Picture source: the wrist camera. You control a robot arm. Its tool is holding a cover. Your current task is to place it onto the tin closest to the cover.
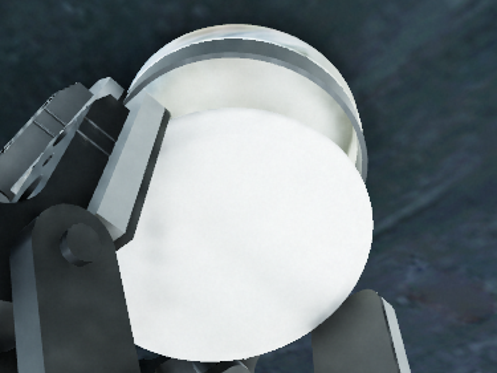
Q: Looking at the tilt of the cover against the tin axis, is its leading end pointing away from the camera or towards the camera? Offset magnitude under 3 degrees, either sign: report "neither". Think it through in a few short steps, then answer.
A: Leading end at [226, 244]
10 mm back along its center line: [231, 271]
If it were straight, that would be at [222, 276]
The difference has a component of 4.9 px towards the camera
At about 2.98 px/mm, that's 4.9 / 2.98 = 1.6 mm
Its rear end leans asin(1.6 / 10) = 9° that way, so its leading end points away from the camera
=> away
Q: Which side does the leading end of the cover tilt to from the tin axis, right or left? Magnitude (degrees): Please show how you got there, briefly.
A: Leading end at [226, 244]
10 mm back along its center line: [231, 271]
If it were straight, that would be at [222, 276]
The difference has a component of 7.8 px right
At about 4.36 px/mm, that's 7.8 / 4.36 = 1.8 mm
Its rear end leans asin(1.8 / 10) = 10° that way, so its leading end points left
=> left, 10 degrees
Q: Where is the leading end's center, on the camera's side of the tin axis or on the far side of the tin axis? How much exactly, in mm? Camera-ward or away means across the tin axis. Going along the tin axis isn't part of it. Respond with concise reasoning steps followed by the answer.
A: Leading end at [226, 244], tin at [235, 171]
Gap along the axis ≈ 22.4 mm
Pushed straight on, it lands at [233, 186]
Its miss has a component of 14.5 px away from the camera
Scale that way ≈ 2.76 px/mm
Offset = 14.5 / 2.76 = 5.3 mm
=> far side, 5.3 mm
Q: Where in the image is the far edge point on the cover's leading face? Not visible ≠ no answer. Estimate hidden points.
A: [217, 354]
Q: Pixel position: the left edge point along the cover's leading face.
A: [72, 243]
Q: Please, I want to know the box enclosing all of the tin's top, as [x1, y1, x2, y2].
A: [109, 52, 366, 262]
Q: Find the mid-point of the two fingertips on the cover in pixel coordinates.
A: [251, 223]
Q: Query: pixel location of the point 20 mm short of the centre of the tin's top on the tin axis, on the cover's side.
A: [229, 221]
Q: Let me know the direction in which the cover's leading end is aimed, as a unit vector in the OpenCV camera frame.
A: [-0.12, -0.37, 0.92]
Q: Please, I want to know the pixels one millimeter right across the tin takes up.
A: 3.5
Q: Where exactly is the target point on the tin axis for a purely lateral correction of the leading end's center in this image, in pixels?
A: [228, 229]
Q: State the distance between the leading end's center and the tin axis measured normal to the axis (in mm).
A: 5.2 mm
